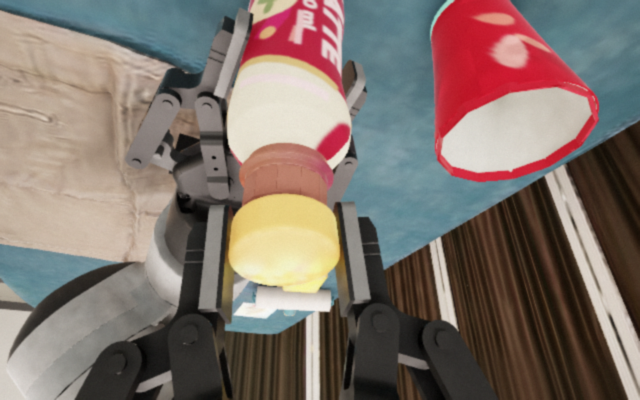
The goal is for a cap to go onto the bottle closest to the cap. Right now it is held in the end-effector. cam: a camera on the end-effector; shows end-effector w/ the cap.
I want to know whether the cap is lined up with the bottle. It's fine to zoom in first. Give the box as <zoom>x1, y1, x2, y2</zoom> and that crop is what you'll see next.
<zoom>200, 120, 360, 280</zoom>
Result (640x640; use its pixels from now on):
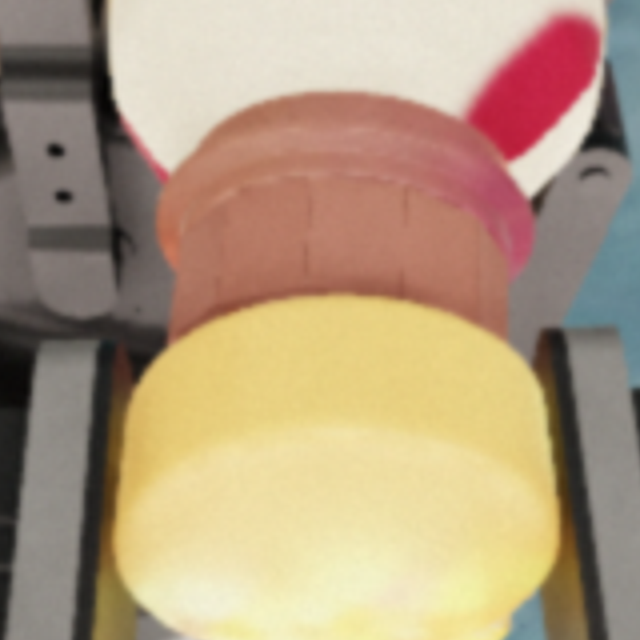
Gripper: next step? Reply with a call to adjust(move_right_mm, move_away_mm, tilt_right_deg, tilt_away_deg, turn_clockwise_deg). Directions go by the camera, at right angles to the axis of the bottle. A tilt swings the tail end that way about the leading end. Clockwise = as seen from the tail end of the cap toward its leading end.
adjust(-0.8, 2.9, -5, 10, 0)
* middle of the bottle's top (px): (336, 380)
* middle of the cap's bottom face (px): (342, 414)
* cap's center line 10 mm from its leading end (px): (344, 505)
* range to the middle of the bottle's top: 13.9 cm
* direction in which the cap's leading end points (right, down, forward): [-0.08, -0.77, 0.64]
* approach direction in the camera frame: [0.01, -0.86, 0.51]
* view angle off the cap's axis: 54°
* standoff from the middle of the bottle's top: 5.2 mm
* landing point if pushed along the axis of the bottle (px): (345, 366)
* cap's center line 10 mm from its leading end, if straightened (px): (335, 513)
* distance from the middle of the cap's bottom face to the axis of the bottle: 3.0 mm
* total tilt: 11°
